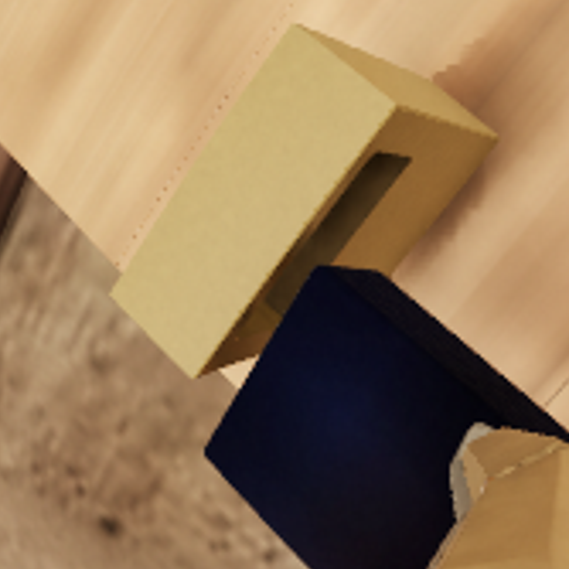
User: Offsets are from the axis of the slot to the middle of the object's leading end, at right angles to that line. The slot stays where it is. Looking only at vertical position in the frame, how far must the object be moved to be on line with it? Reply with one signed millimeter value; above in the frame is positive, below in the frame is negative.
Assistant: +26.8 mm

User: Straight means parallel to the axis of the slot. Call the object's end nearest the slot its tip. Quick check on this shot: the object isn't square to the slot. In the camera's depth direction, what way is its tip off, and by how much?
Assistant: Away from the camera, 13°
